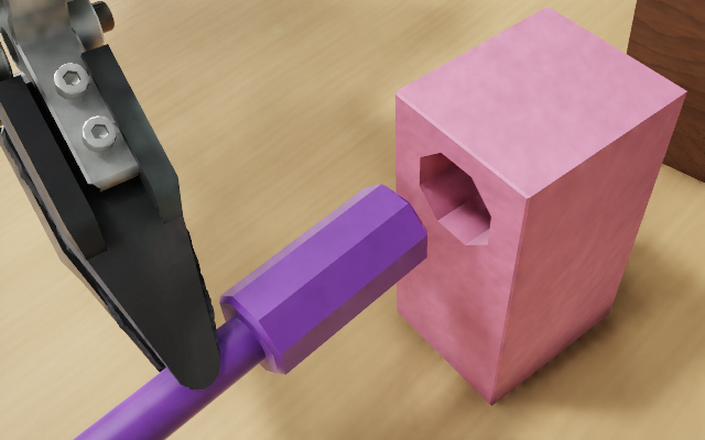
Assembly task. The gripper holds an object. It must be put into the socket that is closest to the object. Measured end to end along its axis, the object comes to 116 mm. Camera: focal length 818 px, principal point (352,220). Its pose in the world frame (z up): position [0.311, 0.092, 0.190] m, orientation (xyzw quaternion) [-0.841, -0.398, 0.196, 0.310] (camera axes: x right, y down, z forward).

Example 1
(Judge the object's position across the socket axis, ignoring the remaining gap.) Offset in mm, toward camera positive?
-1 mm

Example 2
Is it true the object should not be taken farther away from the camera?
Yes

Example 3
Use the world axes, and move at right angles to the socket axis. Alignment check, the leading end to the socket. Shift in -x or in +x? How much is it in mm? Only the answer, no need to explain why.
+x, 3 mm

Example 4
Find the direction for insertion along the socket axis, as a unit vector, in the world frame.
[0.00, 1.00, 0.00]

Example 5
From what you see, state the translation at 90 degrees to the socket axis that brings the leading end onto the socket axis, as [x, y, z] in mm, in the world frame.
[3.1, 0.0, -0.4]

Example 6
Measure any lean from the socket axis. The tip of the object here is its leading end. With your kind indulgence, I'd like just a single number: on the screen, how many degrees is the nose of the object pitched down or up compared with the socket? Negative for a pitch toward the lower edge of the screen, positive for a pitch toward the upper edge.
+5°

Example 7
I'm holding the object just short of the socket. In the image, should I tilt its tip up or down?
Down

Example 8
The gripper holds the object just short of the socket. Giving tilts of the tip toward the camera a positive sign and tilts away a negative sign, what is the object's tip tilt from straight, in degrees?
-2°

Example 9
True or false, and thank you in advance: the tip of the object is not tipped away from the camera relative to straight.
False
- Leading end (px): (398,219)
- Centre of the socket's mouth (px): (453,200)
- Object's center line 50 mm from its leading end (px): (205,371)
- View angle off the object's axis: 64°
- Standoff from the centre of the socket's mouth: 12 mm
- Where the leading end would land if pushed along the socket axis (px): (443,191)
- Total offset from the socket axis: 3 mm
